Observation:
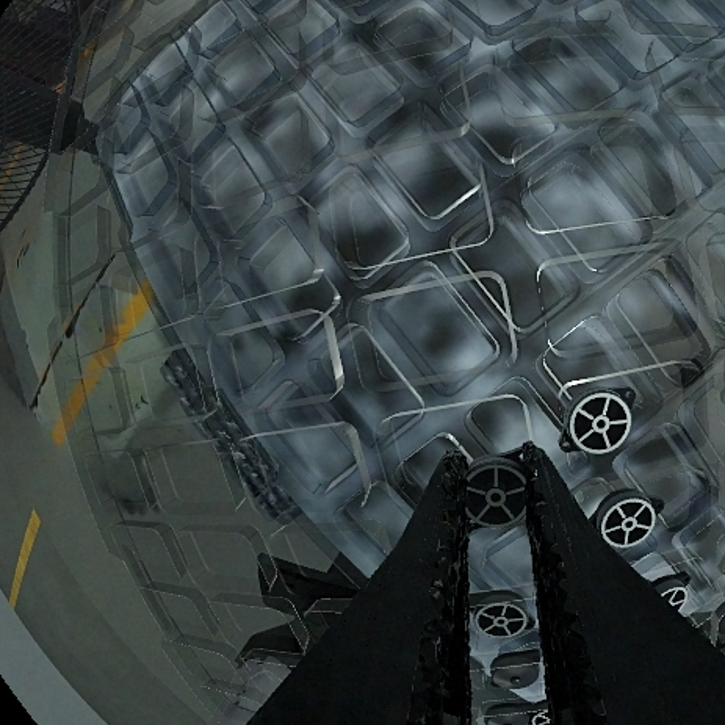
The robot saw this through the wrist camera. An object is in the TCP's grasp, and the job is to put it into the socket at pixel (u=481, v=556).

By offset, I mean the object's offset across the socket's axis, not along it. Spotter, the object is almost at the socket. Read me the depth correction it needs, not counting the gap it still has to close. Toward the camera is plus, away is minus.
-25.2 mm
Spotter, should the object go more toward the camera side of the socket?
No
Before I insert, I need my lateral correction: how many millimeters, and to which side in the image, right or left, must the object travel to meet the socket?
3.3 mm, left
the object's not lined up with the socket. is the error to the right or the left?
to the right
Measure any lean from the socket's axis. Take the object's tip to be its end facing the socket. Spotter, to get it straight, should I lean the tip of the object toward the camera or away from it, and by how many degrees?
Toward the camera, 4°
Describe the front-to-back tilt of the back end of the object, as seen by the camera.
Leaning toward the camera
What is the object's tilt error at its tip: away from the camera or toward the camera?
The tip is off by 4° away from the camera.
